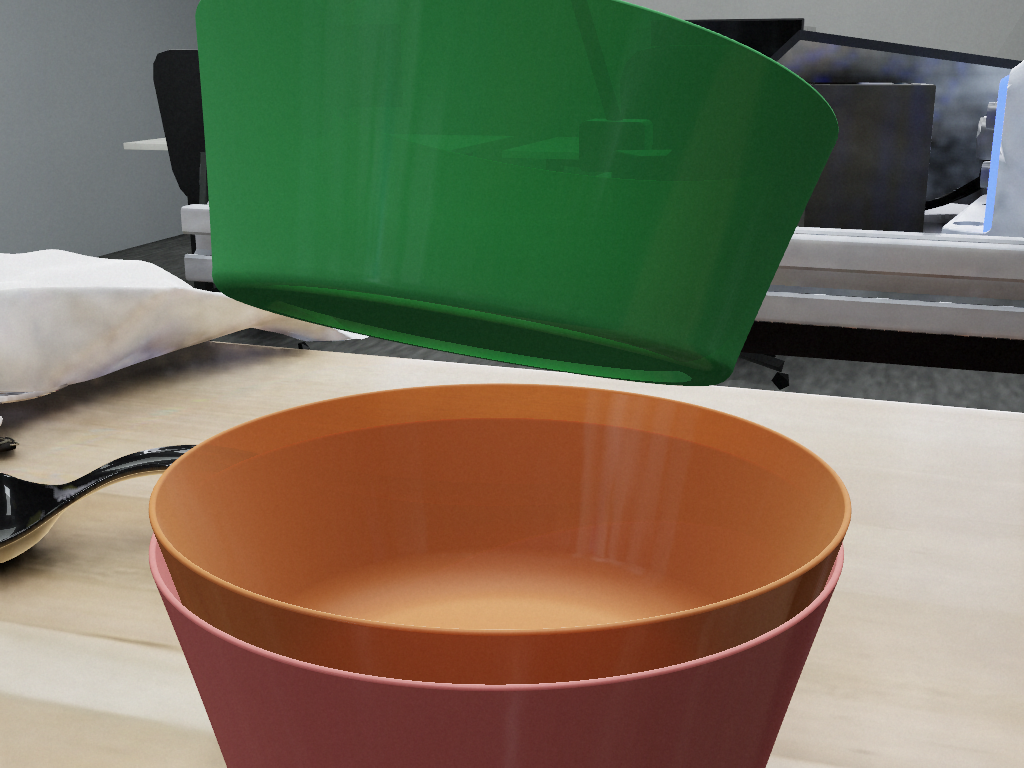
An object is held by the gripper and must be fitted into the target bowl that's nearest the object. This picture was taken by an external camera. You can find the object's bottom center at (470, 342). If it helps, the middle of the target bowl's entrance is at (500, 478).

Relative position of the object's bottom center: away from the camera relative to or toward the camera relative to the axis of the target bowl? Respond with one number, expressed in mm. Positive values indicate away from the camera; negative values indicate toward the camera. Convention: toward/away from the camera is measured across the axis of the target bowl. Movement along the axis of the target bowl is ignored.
20.0
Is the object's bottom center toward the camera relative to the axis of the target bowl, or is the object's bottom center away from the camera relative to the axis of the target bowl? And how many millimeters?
Away, 20.0 mm
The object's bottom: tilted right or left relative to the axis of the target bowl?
Left
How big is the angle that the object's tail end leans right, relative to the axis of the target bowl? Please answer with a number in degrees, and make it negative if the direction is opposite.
11
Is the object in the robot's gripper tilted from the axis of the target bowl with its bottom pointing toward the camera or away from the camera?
Toward
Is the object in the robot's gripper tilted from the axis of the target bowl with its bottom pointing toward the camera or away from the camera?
Toward
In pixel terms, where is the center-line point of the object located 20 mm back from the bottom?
(489, 238)
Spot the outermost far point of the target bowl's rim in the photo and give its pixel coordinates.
(497, 387)
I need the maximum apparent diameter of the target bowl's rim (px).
682 px
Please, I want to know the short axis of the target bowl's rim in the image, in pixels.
244 px
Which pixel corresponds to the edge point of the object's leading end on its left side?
(218, 296)
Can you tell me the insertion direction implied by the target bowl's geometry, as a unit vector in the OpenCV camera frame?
[0.00, 0.96, 0.27]
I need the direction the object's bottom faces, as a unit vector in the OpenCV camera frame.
[-0.18, 0.98, -0.04]
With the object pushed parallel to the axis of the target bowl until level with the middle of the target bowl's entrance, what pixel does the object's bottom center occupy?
(471, 442)
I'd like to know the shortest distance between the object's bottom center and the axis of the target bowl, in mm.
20.7 mm
